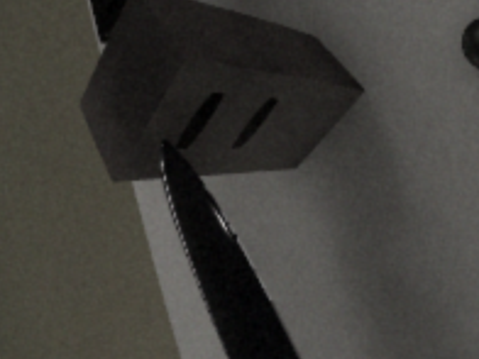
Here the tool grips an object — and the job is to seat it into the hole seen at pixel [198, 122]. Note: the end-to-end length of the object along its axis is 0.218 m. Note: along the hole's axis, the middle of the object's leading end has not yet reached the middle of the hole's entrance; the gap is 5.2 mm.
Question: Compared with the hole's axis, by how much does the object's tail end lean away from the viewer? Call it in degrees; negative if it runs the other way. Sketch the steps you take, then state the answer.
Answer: If it were straight, the object would be seen about 57° from end-on
It's seen about 53° from end-on
Its tail end leans 57 - 53 = 4° toward the viewer, so its leading end points away from the viewer
=> -4

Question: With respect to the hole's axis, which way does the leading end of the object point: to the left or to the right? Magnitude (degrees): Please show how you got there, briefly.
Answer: Leading end at (161, 143)
50 mm back along its center line: (251, 333)
If it were straight, that would be at (263, 329)
The difference has a component of 11.5 px to the left
At about 5.11 px/mm, that's 11.5 / 5.11 = 2.3 mm
Its tail end leans asin(2.3 / 50) = 3° that way, so its leading end points to the right
=> right, 3°

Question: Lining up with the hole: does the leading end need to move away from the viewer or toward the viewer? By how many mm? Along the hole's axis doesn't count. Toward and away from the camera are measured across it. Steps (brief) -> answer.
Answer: Leading end at (161, 143), hole at (198, 122)
Gap along the axis ≈ 5.2 mm
Pushed straight in, it lands at (153, 128)
Its miss has a component of 17.8 px toward the viewer
Scale that way ≈ 2.17 px/mm
Offset = 17.8 / 2.17 = 8.2 mm
=> away, 8.2 mm
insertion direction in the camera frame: [-0.41, -0.75, 0.52]
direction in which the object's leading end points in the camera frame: [-0.35, -0.74, 0.57]
